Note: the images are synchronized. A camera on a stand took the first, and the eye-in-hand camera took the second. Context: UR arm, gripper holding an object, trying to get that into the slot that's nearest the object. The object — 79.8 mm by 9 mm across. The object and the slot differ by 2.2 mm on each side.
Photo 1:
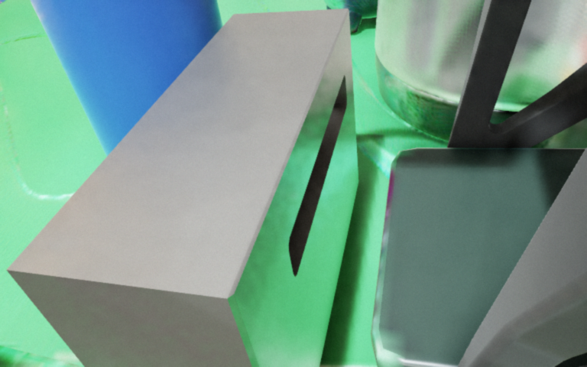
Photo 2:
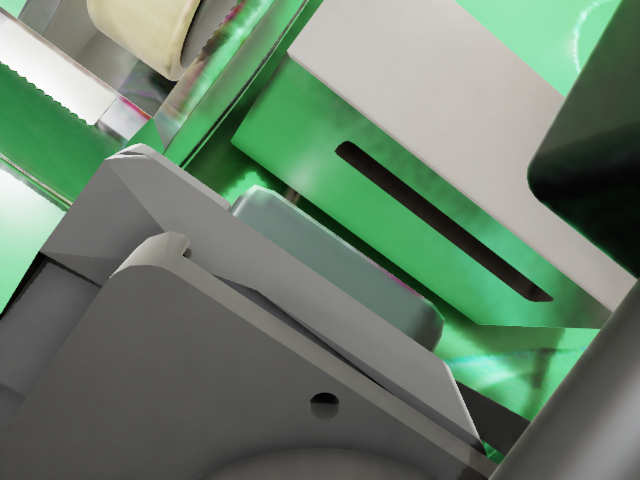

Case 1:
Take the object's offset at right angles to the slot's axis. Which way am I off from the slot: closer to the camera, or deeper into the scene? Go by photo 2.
Deeper into the scene.

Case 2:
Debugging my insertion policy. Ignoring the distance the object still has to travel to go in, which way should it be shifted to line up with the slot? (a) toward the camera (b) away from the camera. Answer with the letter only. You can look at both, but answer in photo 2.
a

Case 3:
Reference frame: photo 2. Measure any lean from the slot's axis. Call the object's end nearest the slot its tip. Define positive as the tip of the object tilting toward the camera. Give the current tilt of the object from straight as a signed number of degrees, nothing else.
-2

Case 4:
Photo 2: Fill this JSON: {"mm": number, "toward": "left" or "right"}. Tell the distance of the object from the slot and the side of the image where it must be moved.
{"mm": 21.4, "toward": "right"}

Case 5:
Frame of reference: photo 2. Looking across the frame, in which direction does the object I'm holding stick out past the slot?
To the left.

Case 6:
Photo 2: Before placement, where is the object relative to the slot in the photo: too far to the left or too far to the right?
It's too far to the left.
